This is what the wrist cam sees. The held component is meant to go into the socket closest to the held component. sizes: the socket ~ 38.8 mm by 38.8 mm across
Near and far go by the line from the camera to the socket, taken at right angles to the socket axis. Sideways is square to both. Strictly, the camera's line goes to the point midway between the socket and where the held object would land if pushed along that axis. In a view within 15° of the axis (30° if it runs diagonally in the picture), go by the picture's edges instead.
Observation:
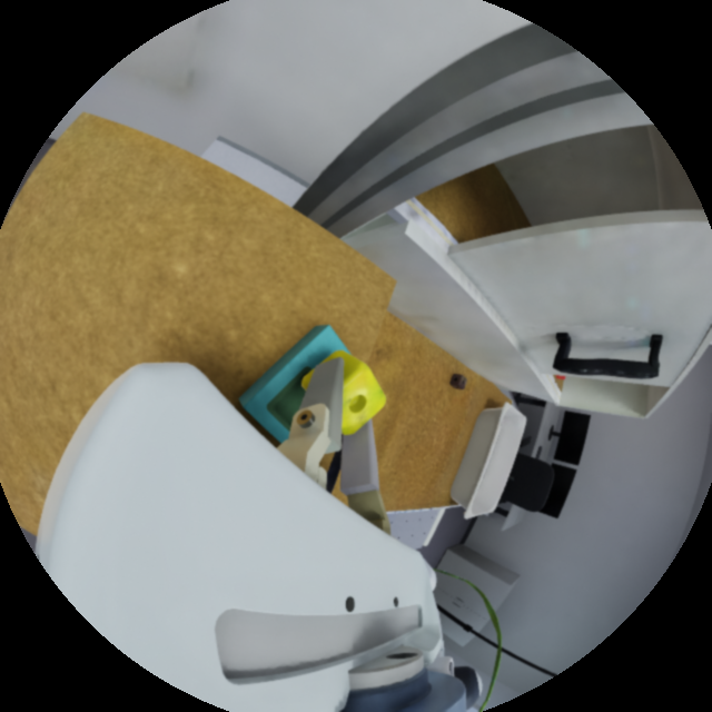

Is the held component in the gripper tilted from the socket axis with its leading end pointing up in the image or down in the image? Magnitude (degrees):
up, 11.8°
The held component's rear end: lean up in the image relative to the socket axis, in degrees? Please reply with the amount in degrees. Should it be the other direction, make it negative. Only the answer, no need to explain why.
-11.8
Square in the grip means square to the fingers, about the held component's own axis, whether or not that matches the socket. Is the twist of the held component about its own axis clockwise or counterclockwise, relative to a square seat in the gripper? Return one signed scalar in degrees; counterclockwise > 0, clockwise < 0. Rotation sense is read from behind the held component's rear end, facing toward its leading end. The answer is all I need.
+1.6
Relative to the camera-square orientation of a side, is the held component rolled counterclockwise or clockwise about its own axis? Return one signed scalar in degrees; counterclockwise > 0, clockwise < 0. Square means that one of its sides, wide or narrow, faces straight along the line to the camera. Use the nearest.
-11.4
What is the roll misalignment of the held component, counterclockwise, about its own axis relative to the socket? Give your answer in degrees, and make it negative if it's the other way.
-1.4
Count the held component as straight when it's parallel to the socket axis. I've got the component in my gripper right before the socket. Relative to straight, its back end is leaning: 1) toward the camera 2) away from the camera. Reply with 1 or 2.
2
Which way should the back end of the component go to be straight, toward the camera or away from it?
Toward the camera, by 6.4°.
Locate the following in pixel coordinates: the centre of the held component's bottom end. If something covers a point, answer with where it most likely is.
[331, 381]
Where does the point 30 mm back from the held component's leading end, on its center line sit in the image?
[352, 399]
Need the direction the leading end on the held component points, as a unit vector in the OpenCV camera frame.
[-0.52, -0.30, 0.80]
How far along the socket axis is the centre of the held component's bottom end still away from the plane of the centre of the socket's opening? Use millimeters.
22 mm
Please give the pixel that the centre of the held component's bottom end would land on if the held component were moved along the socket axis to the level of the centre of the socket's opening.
[318, 377]
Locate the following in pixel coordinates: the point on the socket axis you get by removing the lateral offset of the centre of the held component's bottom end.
[316, 413]
